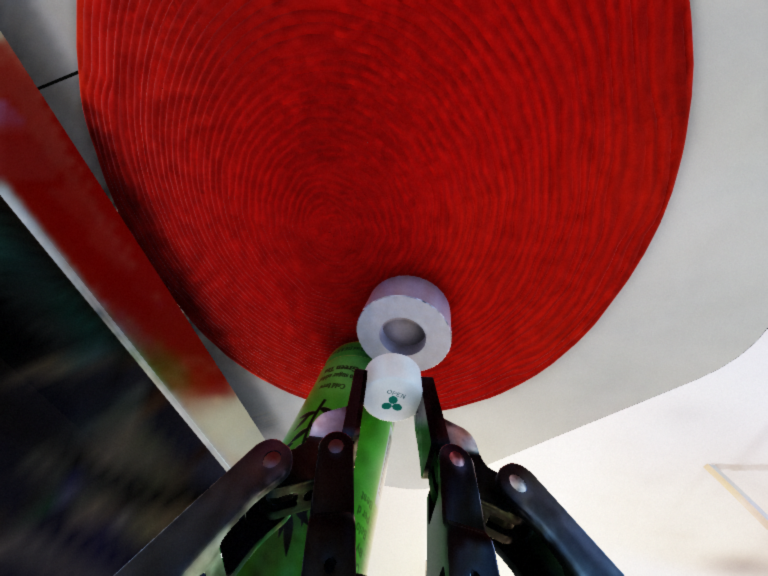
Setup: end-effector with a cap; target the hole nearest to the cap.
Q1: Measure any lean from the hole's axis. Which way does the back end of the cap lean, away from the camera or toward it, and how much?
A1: Toward the camera, 5 degrees.

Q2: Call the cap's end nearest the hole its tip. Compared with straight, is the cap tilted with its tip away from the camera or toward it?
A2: It's tilted with its tip away from the camera.

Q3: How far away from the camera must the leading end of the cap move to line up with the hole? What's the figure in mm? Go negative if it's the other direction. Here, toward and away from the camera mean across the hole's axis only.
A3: +1.6

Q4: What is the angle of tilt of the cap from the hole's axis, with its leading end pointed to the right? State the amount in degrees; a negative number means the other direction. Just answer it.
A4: -10

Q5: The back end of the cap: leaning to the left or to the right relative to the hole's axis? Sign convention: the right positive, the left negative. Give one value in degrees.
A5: +10

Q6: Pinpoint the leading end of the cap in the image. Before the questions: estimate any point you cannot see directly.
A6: [392, 374]

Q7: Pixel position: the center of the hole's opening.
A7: [402, 337]

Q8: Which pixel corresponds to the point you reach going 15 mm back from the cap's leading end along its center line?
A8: [392, 397]

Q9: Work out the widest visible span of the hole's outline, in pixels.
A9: 48 px

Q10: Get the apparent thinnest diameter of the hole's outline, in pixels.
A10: 37 px

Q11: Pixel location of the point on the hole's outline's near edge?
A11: [406, 318]

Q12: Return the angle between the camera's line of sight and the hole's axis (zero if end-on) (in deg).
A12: 39°

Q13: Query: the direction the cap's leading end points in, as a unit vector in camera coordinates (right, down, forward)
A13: [0.03, -0.40, 0.91]

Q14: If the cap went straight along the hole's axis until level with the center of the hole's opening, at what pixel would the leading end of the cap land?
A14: [401, 335]

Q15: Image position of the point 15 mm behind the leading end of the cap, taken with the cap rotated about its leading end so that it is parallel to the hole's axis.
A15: [386, 398]
